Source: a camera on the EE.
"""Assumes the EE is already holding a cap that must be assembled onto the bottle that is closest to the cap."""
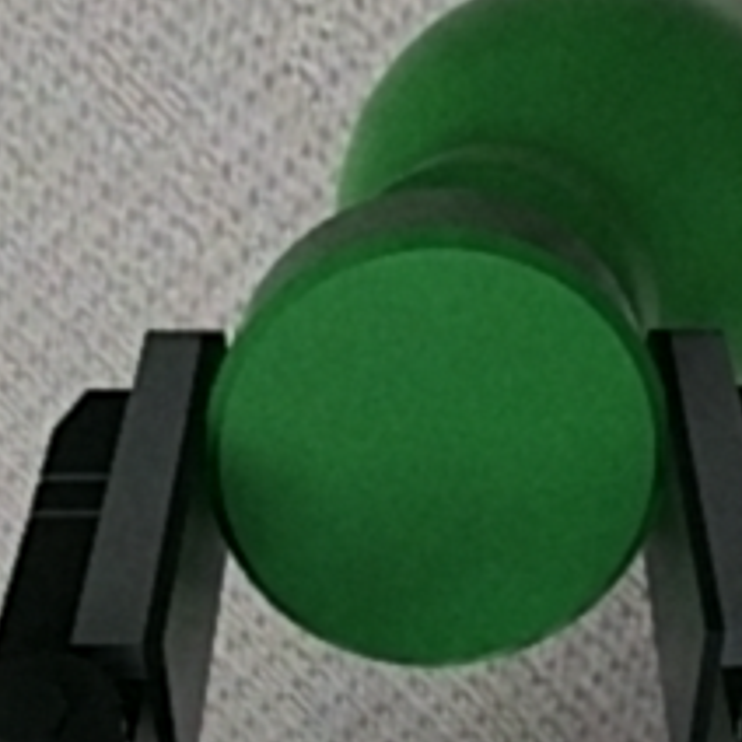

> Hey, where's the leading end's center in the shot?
[438, 391]

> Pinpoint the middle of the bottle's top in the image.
[469, 331]

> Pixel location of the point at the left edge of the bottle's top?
[315, 320]

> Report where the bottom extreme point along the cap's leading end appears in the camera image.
[442, 586]

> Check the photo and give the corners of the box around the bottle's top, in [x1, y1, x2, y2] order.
[316, 171, 629, 485]

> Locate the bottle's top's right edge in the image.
[631, 342]

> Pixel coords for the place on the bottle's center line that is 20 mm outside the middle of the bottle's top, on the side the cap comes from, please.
[404, 396]

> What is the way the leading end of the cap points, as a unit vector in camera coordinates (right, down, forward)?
[-0.09, -0.19, 0.98]

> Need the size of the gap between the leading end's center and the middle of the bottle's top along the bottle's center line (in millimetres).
10.1

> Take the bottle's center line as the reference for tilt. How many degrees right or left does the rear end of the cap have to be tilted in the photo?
18° left.

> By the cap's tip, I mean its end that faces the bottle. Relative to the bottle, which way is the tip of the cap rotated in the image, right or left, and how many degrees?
Left, 18 degrees

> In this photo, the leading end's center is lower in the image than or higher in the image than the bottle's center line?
lower
